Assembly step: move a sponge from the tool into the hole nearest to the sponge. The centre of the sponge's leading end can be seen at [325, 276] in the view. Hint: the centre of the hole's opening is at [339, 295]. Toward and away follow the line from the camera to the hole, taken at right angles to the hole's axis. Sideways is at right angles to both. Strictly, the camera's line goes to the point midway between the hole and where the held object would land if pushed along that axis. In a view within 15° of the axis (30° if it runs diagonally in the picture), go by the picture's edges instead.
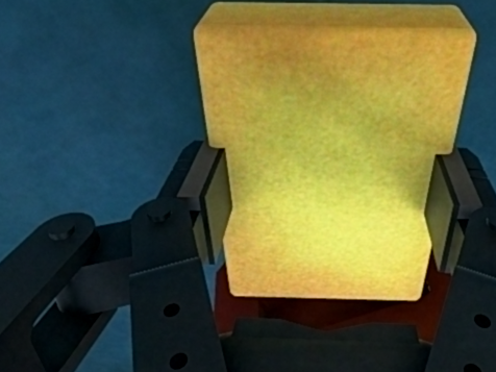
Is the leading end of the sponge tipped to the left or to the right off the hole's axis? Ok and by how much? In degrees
left, 19°

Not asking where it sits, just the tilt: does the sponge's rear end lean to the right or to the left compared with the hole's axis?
right

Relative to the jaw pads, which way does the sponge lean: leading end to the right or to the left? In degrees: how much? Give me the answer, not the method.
right, 1°

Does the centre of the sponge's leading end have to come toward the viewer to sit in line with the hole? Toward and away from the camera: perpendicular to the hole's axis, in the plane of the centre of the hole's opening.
no

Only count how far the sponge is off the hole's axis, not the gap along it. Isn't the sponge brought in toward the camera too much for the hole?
Yes

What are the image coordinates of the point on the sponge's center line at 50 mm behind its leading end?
[325, 171]

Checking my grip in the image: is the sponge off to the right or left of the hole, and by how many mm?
Left, 1.0 mm

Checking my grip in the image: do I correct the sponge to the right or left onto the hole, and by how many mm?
Right, 1.0 mm

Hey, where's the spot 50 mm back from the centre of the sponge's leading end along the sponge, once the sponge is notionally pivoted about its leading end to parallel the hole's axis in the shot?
[275, 187]

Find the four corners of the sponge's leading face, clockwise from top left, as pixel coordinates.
[240, 253], [412, 257], [420, 302], [230, 297]

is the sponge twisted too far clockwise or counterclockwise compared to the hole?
clockwise

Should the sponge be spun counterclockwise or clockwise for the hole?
Counterclockwise

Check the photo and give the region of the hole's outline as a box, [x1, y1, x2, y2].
[257, 247, 431, 347]

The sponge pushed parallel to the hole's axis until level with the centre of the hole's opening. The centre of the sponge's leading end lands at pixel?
[337, 298]
